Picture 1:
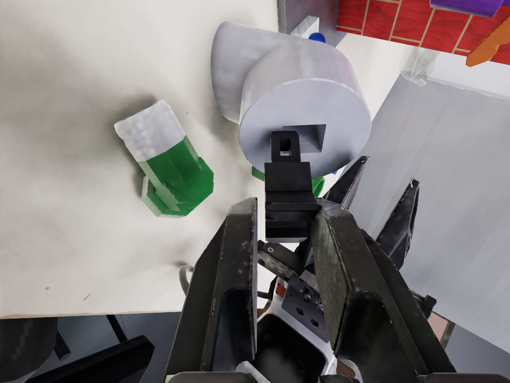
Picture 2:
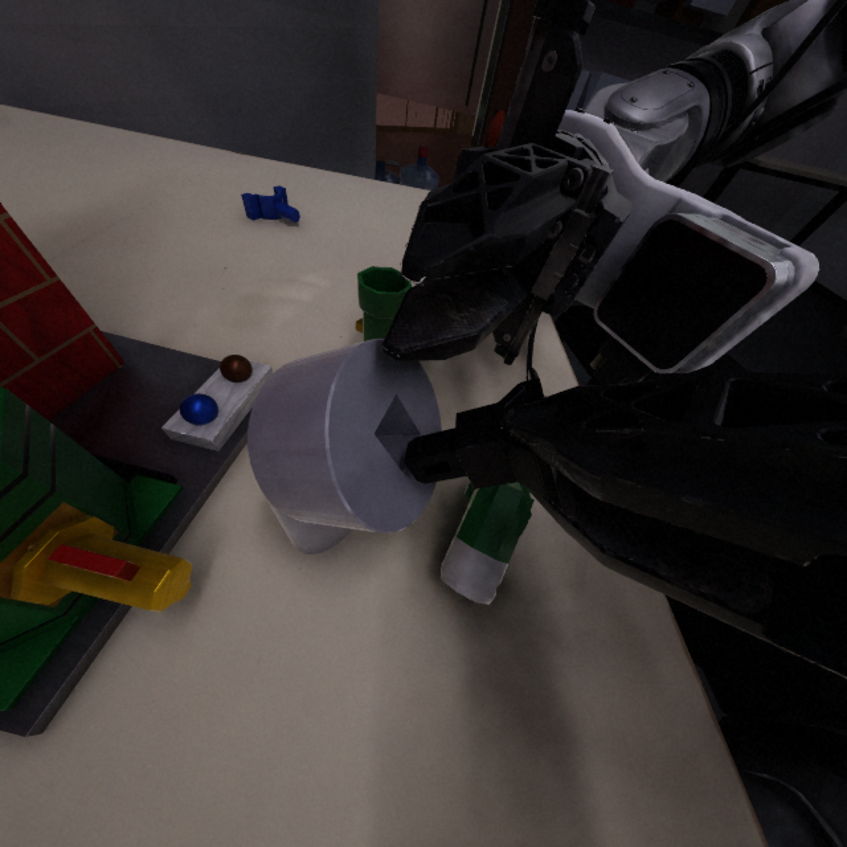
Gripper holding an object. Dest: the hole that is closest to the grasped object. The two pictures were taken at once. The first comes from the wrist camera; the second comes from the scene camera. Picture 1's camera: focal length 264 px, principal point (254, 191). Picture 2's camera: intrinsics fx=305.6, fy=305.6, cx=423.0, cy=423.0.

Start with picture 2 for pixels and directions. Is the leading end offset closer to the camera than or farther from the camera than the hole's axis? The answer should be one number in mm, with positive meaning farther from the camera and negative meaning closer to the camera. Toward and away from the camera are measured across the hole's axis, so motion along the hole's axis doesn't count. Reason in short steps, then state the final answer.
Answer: Picture 2: leading end at (411, 462), hole at (400, 434)
Picture 1: leading end at (283, 135), hole at (302, 139)
Let g be the gap along the axis, d the offset away from picture 2's camera, and s the offset downward in picture 2
s ≈ 9.2 mm
In picture 2 it looks 3.3 mm out along the axis: 0.82 g + 0.57 d - 0.03 s = 3.3
In picture 1 it looks -8.1 mm across the axis (right is positive): -0.85 d - 0.52 s = -8.1
Solving: g = 1.6 mm, d = 3.9 mm
Answer: 3.9
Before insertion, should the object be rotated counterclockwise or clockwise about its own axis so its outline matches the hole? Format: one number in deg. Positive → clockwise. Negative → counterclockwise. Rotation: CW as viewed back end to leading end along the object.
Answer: -2
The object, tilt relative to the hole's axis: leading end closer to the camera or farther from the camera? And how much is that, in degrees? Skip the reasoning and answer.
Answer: Closer, 9°
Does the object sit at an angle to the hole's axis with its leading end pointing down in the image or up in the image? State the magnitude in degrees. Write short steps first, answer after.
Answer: Leading end at (411, 462)
30 mm back along its center line: (504, 442)
If it were straight, that would be at (503, 462)
The difference has a component of 19.1 px up in the image
At about 3.54 px/mm, that's 19.1 / 3.54 = 5.4 mm
Its back end leans asin(5.4 / 30) = 10° that way, so its leading end points down in the image
Answer: Down, 10°
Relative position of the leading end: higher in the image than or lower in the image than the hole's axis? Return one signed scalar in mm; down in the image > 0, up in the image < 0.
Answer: 9.2
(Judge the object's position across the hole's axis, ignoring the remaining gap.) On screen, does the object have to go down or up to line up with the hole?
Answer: Up
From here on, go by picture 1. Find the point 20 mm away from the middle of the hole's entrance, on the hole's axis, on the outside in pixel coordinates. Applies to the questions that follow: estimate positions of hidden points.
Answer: (306, 172)
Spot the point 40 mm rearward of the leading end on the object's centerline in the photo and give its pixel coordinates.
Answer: (288, 220)
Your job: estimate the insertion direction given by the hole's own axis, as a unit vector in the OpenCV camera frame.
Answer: [0.02, -0.80, 0.60]
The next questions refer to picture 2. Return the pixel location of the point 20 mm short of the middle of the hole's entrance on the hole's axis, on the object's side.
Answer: (457, 430)
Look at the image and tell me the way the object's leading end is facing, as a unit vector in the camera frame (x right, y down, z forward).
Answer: [-0.91, 0.23, 0.35]
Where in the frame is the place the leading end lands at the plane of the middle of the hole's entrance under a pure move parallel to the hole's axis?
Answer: (407, 462)
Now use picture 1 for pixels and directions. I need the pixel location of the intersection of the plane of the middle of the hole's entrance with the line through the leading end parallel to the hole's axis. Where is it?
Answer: (283, 133)
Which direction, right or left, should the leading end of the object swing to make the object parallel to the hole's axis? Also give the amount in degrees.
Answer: Left, 1°
